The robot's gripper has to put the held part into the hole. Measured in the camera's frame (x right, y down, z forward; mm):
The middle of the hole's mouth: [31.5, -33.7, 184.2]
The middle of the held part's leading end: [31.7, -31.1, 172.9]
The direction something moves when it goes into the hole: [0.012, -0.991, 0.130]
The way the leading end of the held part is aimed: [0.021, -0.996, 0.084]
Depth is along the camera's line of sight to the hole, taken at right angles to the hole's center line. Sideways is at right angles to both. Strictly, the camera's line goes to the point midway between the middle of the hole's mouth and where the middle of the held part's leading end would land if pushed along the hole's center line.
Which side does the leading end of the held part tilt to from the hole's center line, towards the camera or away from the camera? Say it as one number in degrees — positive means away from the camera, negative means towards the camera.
-3
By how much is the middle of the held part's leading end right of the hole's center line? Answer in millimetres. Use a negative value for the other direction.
2
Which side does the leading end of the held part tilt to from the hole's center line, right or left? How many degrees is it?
1 degree right
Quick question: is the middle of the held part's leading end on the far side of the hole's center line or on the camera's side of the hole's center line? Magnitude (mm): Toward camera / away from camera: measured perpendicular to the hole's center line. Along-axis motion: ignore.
11 mm to the camera's side
